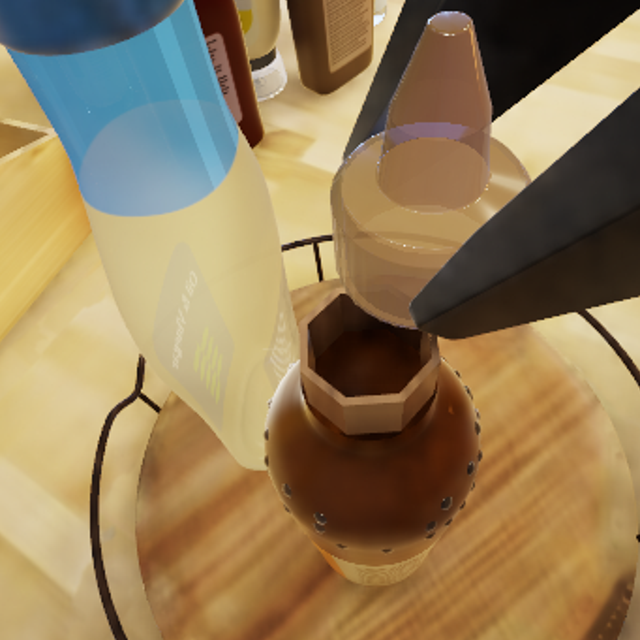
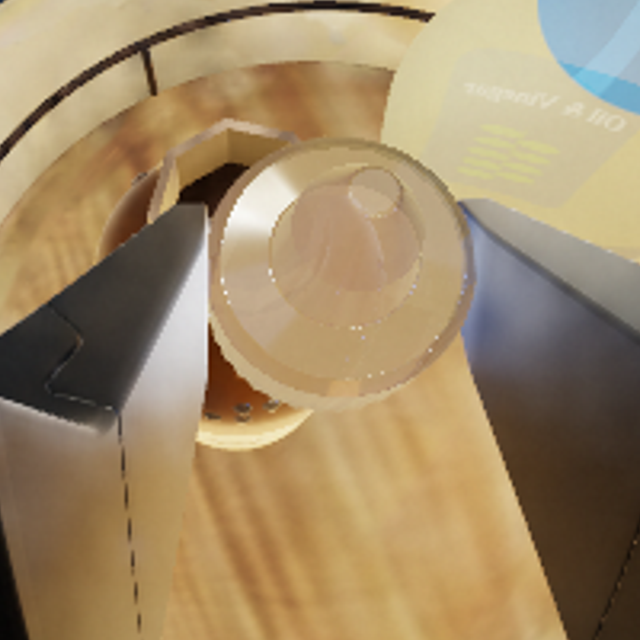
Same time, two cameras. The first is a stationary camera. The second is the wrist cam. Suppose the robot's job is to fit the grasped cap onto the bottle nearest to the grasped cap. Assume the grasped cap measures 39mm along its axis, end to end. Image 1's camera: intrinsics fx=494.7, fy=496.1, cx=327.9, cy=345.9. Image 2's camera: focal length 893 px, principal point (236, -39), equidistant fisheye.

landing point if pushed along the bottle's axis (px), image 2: (325, 299)
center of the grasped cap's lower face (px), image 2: (328, 292)
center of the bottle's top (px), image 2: (240, 202)
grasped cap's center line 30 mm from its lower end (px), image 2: (361, 221)
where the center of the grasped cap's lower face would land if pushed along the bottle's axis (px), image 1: (420, 272)
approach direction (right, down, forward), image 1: [0.08, 0.51, 0.86]
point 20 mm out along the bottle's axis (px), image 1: (365, 263)
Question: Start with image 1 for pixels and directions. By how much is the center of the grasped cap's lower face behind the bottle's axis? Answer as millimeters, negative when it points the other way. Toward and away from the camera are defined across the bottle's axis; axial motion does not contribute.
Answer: 15
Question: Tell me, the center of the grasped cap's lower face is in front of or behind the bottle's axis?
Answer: behind
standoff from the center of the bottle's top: 4 mm
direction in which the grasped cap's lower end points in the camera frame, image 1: [0.08, 0.51, 0.85]
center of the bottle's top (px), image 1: (367, 340)
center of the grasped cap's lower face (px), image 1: (421, 258)
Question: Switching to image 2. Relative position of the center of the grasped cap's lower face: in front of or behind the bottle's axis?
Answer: in front
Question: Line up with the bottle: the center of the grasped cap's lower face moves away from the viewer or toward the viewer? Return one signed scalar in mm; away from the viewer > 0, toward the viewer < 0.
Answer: 11
